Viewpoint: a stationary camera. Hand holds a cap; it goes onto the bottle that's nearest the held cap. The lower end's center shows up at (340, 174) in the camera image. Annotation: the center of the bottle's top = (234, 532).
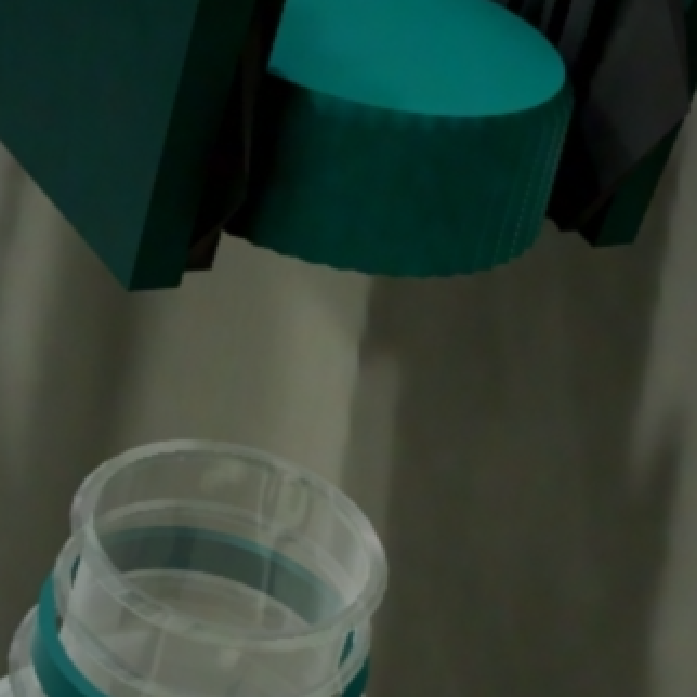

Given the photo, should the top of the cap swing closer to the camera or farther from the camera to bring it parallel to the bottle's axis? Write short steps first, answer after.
Lower end at (340, 174)
10 mm back along its center line: (367, 52)
If it were straight, that would be at (373, 56)
The difference has a component of 2.8 px farther from the camera
At about 5.59 px/mm, that's 2.8 / 5.59 = 0.5 mm
Its top leans asin(0.5 / 10) = 3° that way, so its lower end points closer to the camera
Answer: Closer

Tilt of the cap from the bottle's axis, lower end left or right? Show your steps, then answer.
Lower end at (340, 174)
10 mm back along its center line: (367, 52)
If it were straight, that would be at (373, 56)
The difference has a component of 6.7 px left
At about 13.58 px/mm, that's 6.7 / 13.58 = 0.5 mm
Its top leans asin(0.5 / 10) = 3° that way, so its lower end points right
Answer: Right

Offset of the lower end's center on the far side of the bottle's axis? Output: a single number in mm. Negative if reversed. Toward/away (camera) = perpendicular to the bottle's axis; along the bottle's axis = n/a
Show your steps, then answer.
Lower end at (340, 174), bottle at (234, 532)
Gap along the axis ≈ 35.9 mm
Pushed straight on, it lands at (238, 536)
Its miss has a component of 2.9 px closer to the camera
Scale that way ≈ 6.93 px/mm
Offset = 2.9 / 6.93 = 0.4 mm
Answer: -0.4

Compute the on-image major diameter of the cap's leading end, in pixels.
420

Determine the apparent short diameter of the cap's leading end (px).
173

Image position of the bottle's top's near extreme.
(206, 632)
